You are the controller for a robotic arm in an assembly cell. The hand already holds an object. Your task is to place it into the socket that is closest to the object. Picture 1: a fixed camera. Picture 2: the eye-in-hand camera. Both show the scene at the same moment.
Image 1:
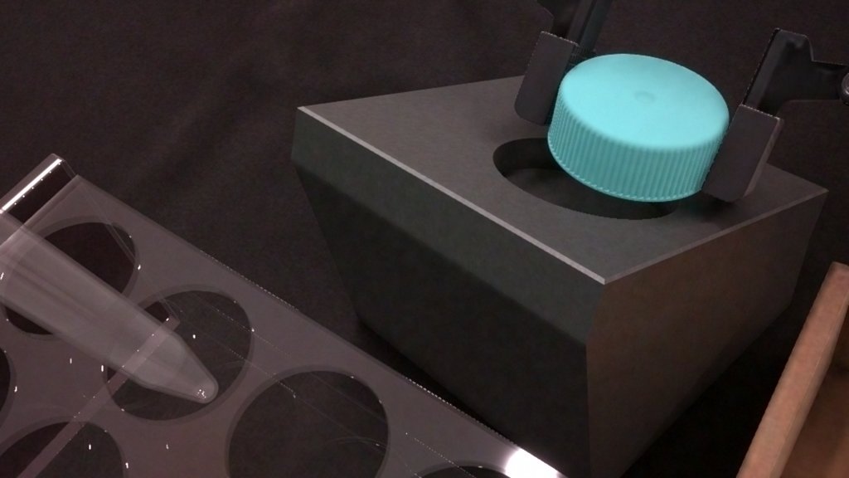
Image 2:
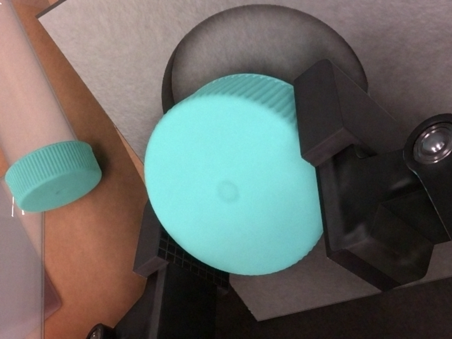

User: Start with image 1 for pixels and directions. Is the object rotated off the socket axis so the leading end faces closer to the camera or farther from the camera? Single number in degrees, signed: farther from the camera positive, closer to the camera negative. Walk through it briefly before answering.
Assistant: If it were straight, the object would be seen about 72° from end-on
It's seen about 55° from end-on
Its rear end leans 72 - 55 = 17° closer to the camera, so its leading end points farther from the camera
Answer: 17
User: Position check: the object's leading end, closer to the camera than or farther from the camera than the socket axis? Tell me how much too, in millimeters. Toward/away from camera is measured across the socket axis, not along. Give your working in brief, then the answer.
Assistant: Image 1: leading end at (631, 148), socket at (586, 175)
Image 2: leading end at (253, 164), socket at (262, 109)
Let g be the gap along the axis, d the offset away from image 1's camera, and s the offset to the right in image 1
s ≈ 7.4 mm
In image 1 it looks 7.8 mm out along the axis: 0.94 g + 0.35 d - 0.01 s = 7.8
In image 2 it looks 1.0 mm across the axis (right is positive): 0.94 d - 0.34 s = 1.0
Solving: g = 7.0 mm, d = 3.7 mm
Answer: farther, 3.7 mm
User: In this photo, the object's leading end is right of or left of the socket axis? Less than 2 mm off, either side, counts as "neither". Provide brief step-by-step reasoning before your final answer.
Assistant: Leading end at (631, 148), socket at (586, 175)
Gap along the axis ≈ 7.0 mm
Pushed straight in, it lands at (622, 178)
Its miss has a component of 35.3 px right
Scale that way ≈ 4.8 px/mm
Offset = 35.3 / 4.8 = 7.4 mm
Answer: right
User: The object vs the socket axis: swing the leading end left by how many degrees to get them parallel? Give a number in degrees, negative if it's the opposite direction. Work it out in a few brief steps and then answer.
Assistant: Leading end at (631, 148)
10 mm back along its center line: (641, 108)
If it were straight, that would be at (644, 103)
The difference has a component of 1.2 px left
At about 5.01 px/mm, that's 1.2 / 5.01 = 0.2 mm
Its rear end leans asin(0.2 / 10) = 1° that way, so its leading end points right
Answer: 1
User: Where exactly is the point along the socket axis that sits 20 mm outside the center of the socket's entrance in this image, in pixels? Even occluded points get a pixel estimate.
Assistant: (611, 84)
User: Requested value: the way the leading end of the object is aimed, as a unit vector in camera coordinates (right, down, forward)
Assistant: [-0.07, 0.74, 0.67]
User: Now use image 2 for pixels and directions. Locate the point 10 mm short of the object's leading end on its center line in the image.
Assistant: (233, 185)
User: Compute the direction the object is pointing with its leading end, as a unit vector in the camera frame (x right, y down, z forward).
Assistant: [0.40, -0.37, 0.84]
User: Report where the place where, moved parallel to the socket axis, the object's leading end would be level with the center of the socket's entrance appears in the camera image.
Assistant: (258, 145)
